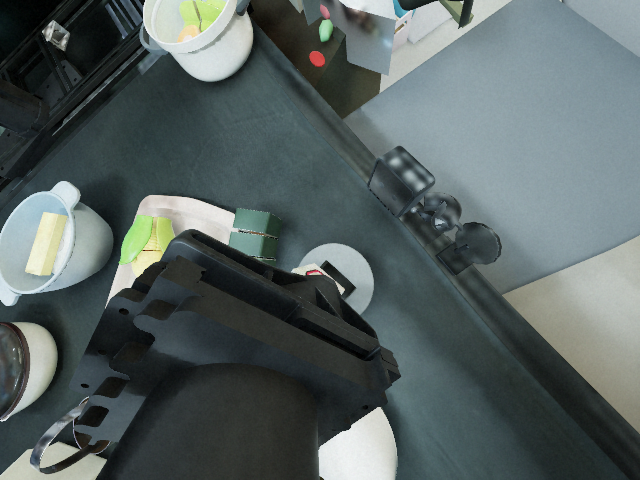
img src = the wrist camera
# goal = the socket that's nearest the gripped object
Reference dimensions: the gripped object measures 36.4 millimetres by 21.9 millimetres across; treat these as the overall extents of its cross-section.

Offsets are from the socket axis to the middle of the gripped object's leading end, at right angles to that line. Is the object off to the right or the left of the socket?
It's off to the left.

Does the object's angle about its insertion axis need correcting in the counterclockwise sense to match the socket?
No.

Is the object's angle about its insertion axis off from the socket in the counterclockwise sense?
Yes.

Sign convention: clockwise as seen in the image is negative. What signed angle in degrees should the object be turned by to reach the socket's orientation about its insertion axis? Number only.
-5

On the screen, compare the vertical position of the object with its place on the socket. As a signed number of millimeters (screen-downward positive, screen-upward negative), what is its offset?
+1.6 mm

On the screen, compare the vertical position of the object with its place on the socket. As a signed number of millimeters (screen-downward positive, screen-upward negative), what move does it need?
-1.6 mm

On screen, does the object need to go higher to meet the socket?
Yes
